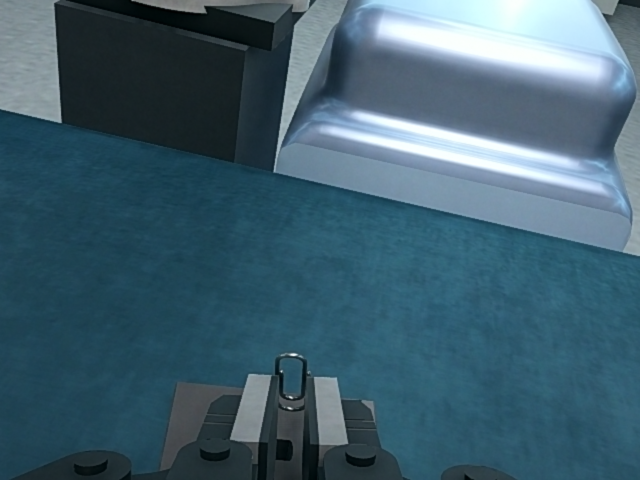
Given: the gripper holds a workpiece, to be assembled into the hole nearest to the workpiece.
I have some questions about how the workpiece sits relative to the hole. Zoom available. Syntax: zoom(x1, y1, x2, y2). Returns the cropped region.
zoom(210, 280, 410, 480)
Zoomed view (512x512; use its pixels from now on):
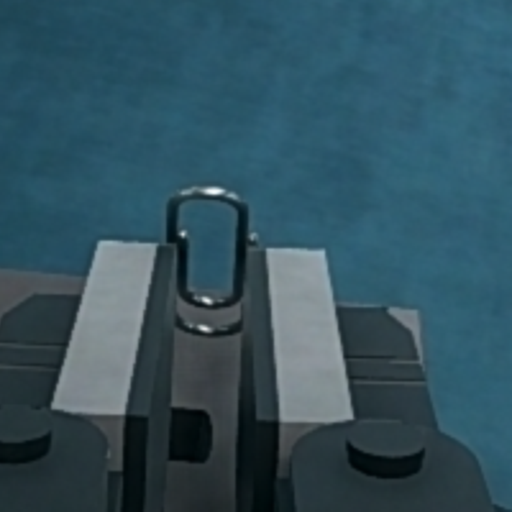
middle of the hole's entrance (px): [143, 430]
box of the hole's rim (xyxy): [70, 398, 213, 464]
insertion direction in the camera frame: [-0.16, 0.80, 0.58]
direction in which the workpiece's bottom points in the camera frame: [-0.04, 0.61, 0.79]
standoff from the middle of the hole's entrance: 3 mm
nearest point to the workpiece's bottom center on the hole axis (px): [147, 408]
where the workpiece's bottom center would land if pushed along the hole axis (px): [203, 355]
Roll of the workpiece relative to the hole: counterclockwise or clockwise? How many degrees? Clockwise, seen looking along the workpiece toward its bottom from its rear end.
clockwise, 3°
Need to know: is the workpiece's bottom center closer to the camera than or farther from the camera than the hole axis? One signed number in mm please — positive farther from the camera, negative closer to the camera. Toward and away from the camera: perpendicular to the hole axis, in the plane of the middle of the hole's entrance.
10
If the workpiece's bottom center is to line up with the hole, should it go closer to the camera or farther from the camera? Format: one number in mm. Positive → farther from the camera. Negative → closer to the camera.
-10
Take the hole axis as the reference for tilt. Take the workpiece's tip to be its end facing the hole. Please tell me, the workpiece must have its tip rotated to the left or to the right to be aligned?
To the left.
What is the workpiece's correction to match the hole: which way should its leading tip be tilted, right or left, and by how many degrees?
Left, 5 degrees
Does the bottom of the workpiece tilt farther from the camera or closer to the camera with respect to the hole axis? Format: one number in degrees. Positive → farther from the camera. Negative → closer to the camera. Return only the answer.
17
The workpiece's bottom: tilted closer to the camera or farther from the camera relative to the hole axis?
farther
